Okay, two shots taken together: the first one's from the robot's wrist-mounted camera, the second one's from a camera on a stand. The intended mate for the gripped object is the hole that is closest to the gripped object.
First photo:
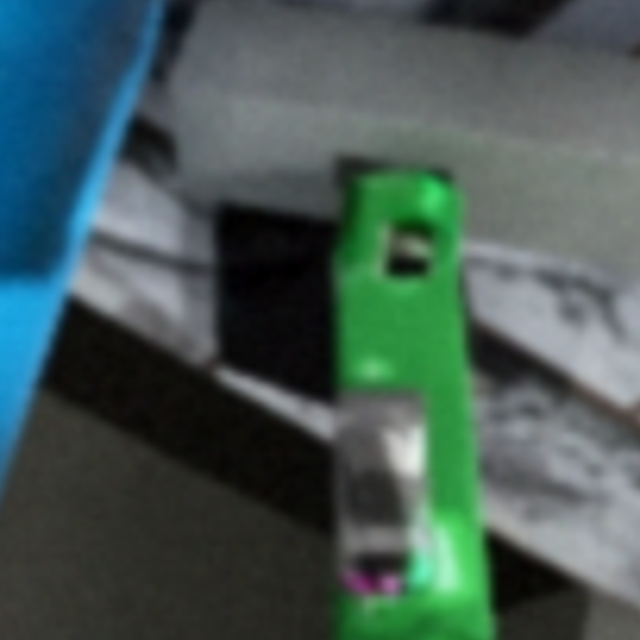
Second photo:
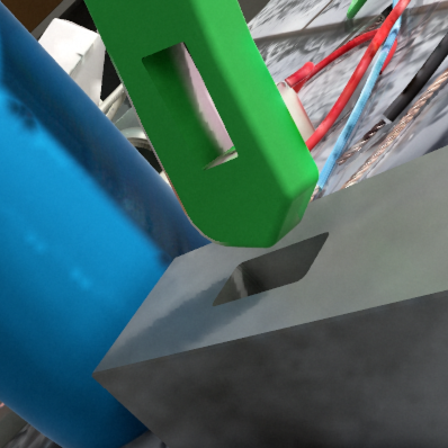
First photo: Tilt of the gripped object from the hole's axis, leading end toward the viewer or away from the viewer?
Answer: Away

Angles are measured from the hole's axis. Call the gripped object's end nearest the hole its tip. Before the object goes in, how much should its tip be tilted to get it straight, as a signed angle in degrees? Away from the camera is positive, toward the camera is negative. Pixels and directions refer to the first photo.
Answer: -16°

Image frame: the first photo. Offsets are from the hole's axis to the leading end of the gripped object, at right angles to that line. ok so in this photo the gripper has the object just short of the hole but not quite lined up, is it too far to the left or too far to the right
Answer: too far to the right

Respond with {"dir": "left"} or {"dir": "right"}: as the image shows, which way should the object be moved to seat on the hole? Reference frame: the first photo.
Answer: {"dir": "left"}

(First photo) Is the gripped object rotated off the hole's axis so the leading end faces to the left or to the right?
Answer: Left

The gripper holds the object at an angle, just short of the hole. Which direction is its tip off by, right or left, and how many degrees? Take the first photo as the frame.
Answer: Left, 8 degrees

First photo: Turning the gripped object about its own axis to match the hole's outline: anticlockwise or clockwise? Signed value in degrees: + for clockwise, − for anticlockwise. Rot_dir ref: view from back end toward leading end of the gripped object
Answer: 2

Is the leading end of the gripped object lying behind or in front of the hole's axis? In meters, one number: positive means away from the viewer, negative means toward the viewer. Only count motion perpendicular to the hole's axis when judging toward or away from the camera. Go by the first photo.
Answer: -0.0033

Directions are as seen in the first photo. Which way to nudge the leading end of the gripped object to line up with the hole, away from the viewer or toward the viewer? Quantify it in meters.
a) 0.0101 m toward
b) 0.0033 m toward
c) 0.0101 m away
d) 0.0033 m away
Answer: d

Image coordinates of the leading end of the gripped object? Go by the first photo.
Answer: (399, 188)

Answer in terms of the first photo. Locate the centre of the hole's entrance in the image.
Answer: (390, 180)

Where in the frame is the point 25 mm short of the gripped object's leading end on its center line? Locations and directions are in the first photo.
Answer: (399, 259)

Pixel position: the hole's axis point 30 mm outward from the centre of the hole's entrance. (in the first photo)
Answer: (363, 288)

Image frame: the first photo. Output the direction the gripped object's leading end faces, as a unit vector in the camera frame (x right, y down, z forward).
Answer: [0.03, -0.64, 0.77]

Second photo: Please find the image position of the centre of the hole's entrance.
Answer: (267, 271)

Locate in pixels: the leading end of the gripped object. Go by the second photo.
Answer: (267, 238)

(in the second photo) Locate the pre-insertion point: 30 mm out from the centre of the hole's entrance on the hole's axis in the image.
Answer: (152, 151)

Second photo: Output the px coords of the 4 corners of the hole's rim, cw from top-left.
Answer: (238, 263), (332, 229), (303, 279), (209, 307)

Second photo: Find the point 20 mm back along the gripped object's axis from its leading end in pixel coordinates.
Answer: (221, 136)

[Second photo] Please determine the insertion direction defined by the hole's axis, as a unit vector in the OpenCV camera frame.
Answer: [0.68, 0.69, 0.25]

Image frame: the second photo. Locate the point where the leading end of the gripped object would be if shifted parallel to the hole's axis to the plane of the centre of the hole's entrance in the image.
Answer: (284, 256)

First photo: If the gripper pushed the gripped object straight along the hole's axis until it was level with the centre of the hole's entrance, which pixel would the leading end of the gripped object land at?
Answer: (402, 172)
